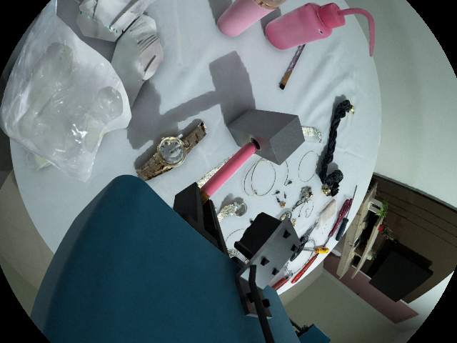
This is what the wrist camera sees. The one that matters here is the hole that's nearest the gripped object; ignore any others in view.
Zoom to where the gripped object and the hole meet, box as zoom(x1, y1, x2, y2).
zoom(180, 80, 280, 180)
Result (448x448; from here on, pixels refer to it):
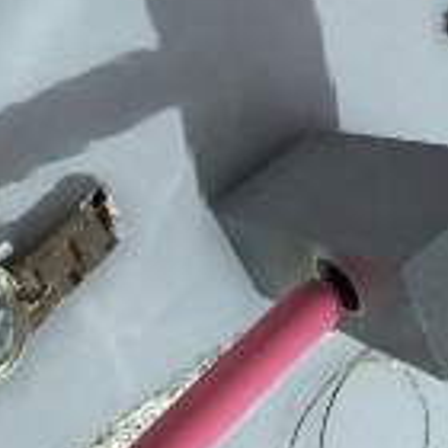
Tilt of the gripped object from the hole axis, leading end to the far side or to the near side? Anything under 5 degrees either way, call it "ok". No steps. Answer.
Far side
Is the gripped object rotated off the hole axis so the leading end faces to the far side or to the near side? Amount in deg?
Far side, 8 degrees
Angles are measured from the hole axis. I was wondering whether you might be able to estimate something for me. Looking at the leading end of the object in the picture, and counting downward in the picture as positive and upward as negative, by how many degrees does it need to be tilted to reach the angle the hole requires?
+4°
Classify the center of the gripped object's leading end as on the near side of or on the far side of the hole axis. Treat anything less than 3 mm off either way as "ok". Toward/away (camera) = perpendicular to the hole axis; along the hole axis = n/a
ok
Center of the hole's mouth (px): [337, 285]
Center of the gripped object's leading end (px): [331, 289]
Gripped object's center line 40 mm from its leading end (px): [213, 406]
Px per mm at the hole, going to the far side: 1.6
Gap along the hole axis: 1.9 mm
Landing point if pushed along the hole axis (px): [337, 284]
